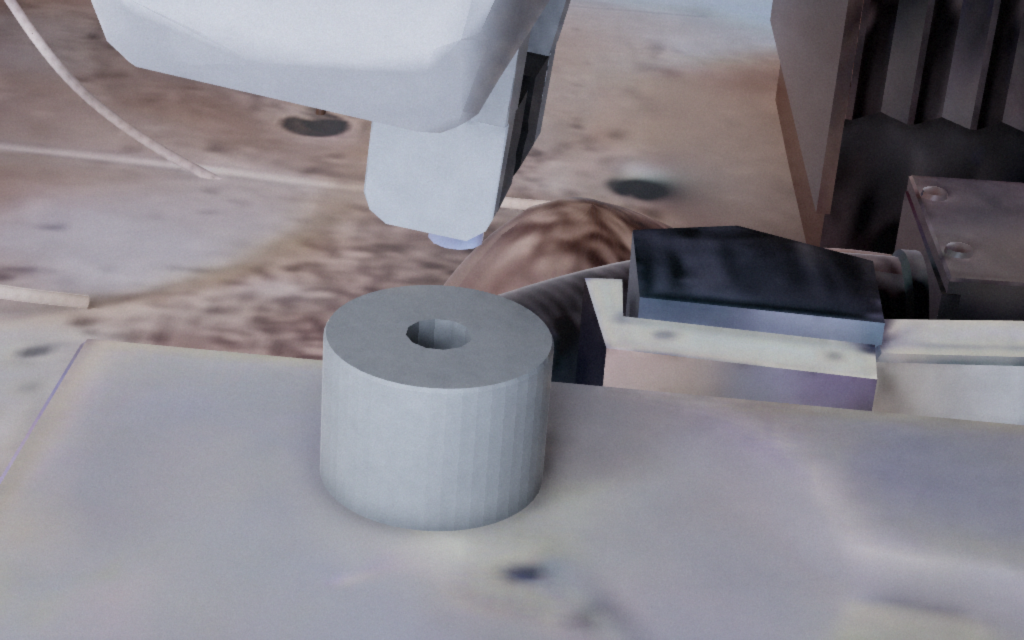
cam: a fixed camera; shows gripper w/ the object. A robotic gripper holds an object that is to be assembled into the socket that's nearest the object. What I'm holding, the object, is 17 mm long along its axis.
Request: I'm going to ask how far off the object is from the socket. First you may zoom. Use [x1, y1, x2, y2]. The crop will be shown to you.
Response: [320, 170, 540, 390]
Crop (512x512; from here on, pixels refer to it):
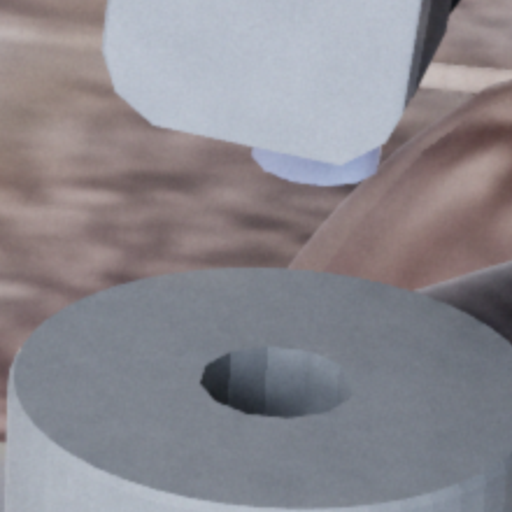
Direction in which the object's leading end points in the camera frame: [-0.10, 0.88, 0.46]
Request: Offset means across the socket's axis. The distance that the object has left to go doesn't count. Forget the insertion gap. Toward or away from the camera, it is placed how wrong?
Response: Too far away from the camera
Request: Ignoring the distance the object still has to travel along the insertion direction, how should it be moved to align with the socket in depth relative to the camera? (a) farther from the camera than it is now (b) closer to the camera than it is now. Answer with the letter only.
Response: b
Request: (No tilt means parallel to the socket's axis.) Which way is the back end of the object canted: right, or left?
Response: It's canted right.
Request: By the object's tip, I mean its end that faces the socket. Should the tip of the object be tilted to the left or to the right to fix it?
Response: The tip should be tilted to the right.
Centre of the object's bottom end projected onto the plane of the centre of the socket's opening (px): [302, 378]
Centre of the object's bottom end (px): [316, 157]
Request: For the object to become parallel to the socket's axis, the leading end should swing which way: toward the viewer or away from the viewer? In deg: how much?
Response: Toward, 1.1°
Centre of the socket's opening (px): [277, 381]
